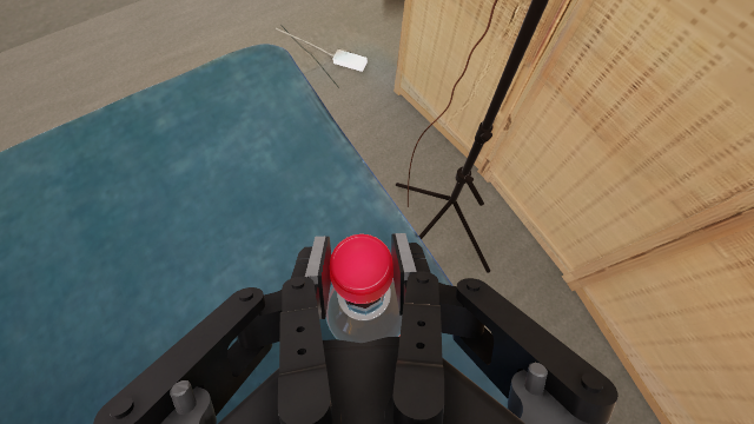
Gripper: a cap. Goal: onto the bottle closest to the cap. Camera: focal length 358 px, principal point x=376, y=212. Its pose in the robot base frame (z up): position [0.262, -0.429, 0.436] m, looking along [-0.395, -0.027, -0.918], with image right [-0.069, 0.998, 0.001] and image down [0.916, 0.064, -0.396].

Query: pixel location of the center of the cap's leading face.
x=361, y=272
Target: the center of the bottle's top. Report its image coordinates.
x=363, y=286
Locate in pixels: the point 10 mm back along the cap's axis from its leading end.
x=361, y=266
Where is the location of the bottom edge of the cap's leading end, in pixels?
x=361, y=304
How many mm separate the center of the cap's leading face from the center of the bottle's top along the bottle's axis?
Can't tell exactly from nearly end-on: probably 8 to 29 mm. A side view would help.
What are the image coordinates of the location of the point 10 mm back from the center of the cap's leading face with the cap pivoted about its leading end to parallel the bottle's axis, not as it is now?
x=361, y=267
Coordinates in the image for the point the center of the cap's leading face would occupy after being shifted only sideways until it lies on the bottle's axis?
x=361, y=279
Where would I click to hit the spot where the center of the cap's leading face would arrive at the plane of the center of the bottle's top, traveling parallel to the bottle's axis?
x=363, y=280
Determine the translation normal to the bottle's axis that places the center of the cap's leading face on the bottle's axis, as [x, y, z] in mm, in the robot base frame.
[3.7, 0.2, 0.0]
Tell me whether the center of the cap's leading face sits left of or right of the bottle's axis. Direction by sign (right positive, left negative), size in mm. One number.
0
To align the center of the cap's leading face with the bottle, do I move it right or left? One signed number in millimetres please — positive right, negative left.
0
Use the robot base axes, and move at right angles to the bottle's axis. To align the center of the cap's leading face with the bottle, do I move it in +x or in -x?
+x
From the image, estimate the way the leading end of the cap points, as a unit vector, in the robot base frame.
[0.03, -0.01, -1.00]
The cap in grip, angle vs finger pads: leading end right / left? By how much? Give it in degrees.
Right, 0.1 deg
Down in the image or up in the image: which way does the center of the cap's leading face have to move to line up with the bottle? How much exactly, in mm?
Down, 4 mm
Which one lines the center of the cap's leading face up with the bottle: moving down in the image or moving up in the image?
Down
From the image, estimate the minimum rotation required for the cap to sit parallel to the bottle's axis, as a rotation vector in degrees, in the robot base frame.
[1, 2, 0]
